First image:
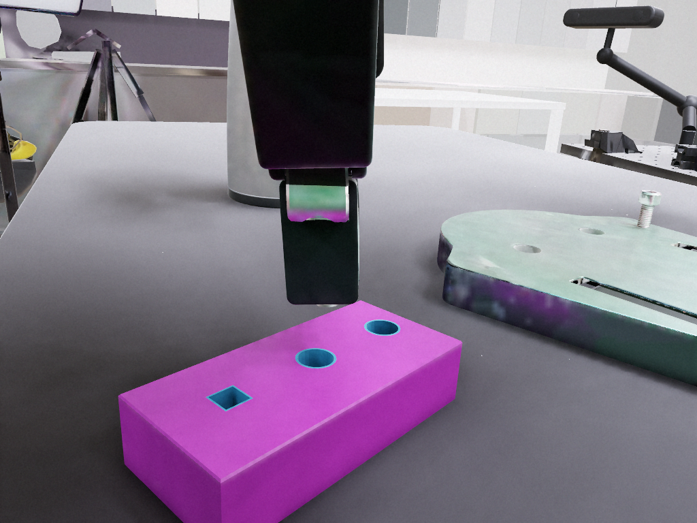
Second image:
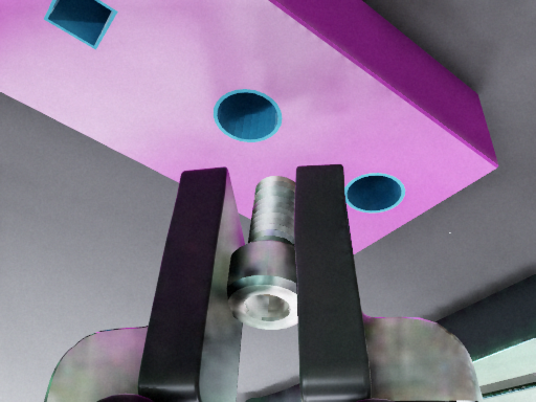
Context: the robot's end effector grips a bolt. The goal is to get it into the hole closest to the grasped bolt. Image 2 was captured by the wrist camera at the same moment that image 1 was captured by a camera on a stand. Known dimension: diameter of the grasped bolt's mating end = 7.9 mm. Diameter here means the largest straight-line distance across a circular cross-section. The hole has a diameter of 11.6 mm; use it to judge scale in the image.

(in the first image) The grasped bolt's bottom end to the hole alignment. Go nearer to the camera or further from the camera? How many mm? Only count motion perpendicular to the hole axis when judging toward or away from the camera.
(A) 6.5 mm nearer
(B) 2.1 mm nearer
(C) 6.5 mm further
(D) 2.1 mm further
A

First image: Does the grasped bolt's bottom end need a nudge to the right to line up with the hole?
No

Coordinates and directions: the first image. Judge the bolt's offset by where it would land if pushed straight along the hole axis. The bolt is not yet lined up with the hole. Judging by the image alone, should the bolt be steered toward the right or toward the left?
Toward the left

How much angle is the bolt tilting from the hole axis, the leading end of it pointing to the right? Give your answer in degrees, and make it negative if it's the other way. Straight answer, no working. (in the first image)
5
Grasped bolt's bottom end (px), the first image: [327, 302]
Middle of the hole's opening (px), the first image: [315, 357]
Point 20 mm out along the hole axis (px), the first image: [318, 300]
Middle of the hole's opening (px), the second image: [247, 117]
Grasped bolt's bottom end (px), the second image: [277, 192]
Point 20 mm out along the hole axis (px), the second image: [235, 196]
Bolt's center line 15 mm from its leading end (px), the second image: [271, 260]
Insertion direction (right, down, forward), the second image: [0.07, -0.76, 0.65]
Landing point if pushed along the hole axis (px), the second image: [283, 127]
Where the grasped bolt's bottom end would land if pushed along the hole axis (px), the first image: [325, 348]
